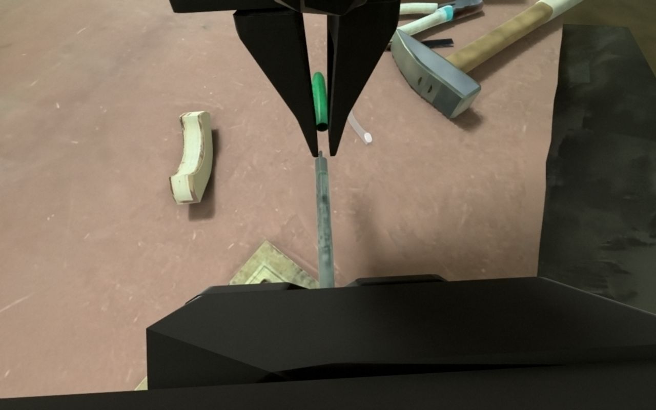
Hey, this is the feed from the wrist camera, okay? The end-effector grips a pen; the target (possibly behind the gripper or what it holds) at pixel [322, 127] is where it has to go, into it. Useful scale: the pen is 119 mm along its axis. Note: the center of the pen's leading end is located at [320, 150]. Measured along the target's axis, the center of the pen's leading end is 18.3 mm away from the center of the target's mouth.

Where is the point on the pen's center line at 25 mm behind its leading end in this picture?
[322, 186]

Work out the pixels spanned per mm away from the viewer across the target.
1.1

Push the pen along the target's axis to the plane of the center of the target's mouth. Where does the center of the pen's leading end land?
[318, 126]

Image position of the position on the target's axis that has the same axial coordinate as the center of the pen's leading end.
[324, 151]

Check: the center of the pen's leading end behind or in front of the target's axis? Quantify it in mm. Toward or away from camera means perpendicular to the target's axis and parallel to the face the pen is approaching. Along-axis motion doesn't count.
0.8 mm in front

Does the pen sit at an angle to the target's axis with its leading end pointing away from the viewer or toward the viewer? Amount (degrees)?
3° away

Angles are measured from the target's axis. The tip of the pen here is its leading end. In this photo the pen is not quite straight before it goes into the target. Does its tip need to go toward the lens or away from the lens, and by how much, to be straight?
Toward the lens, 3°

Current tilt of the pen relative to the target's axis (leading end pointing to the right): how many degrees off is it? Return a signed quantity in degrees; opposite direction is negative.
1

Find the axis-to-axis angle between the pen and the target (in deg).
3
